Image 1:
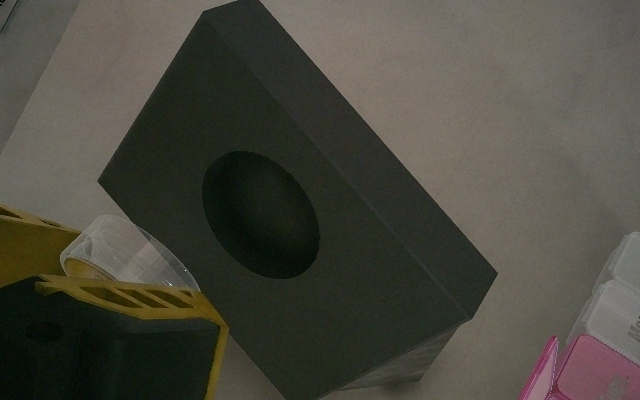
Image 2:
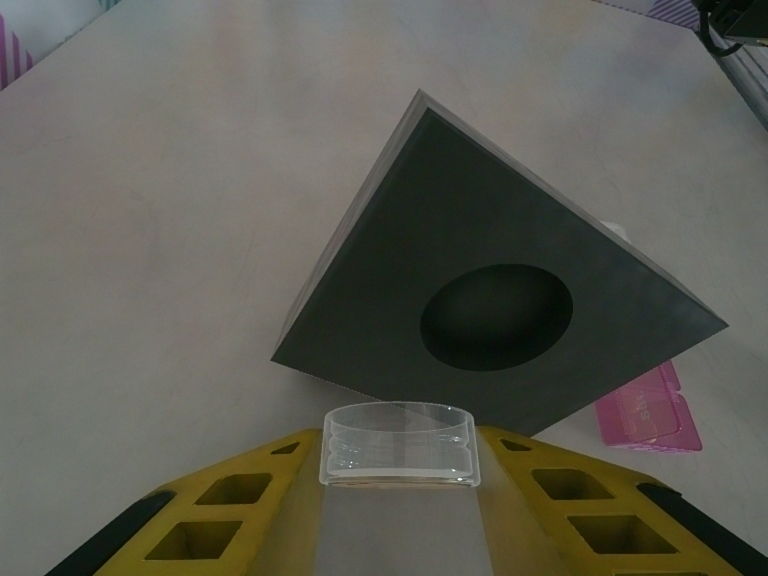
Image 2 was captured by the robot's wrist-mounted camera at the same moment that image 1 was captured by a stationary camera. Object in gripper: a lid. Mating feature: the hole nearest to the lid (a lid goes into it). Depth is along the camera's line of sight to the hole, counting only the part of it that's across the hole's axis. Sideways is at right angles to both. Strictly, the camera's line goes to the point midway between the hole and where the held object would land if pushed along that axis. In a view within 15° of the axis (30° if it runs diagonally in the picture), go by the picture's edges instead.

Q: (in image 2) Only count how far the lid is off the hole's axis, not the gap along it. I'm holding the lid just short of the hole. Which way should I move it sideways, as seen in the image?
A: Right.

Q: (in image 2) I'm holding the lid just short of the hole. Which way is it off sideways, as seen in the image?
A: Left.

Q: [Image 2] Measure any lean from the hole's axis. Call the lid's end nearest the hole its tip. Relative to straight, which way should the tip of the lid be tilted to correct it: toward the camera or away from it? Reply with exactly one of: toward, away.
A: away

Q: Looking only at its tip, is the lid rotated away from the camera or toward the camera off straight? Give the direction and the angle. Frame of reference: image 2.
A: Toward the camera, 18.3°

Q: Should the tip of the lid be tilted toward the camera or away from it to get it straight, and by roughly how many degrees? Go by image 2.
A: Away from the camera, 18.3°

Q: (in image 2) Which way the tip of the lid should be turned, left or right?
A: It should be turned to the left.

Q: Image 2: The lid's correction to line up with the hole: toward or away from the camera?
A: Toward

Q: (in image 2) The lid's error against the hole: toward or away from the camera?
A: Away

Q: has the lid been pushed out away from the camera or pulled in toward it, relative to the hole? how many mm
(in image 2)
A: pushed out away from the camera, 13.9 mm
